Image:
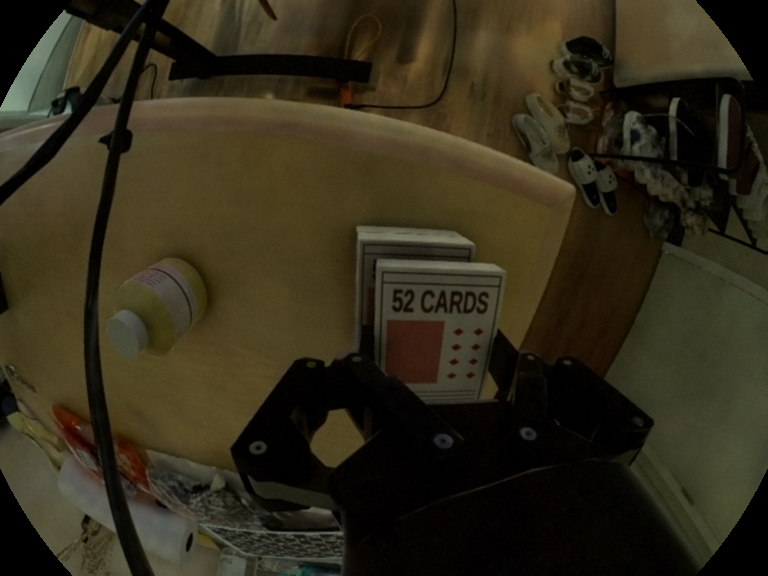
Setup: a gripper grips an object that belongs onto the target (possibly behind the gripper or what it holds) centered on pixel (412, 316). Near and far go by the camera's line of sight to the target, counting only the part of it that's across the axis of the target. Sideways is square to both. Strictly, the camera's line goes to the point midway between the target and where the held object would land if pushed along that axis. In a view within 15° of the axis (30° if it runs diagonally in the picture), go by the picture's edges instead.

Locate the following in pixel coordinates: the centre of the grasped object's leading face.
[430, 337]
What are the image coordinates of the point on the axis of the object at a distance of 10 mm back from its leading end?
[433, 345]
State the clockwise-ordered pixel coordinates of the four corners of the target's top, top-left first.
[357, 238], [476, 243], [452, 374], [355, 377]
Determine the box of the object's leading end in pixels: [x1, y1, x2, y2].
[373, 258, 494, 397]
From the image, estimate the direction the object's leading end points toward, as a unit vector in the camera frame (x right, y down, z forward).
[-0.01, -0.29, 0.96]
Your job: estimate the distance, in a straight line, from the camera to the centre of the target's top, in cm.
17.2 cm
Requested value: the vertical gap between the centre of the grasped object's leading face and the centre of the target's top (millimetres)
8.7
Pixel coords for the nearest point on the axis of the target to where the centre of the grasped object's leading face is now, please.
[414, 323]
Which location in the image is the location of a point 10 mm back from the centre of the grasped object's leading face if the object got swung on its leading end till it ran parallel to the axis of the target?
[434, 346]
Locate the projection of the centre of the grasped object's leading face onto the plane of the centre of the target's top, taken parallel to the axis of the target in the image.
[427, 329]
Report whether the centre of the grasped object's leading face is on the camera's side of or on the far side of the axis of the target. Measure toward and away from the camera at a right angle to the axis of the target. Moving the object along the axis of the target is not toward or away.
far side
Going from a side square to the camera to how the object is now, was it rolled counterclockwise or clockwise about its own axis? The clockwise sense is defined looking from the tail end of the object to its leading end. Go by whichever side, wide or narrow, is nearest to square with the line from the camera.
clockwise
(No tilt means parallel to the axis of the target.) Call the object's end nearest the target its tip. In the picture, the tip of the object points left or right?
right
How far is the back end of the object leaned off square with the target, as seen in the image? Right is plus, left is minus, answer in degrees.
-2°
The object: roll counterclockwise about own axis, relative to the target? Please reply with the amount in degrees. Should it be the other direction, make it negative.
1
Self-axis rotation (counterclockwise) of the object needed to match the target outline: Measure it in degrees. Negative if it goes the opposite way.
-1
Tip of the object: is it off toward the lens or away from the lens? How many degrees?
Away from the lens, 7°
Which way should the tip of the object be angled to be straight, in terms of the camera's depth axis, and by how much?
Toward the camera, 7°
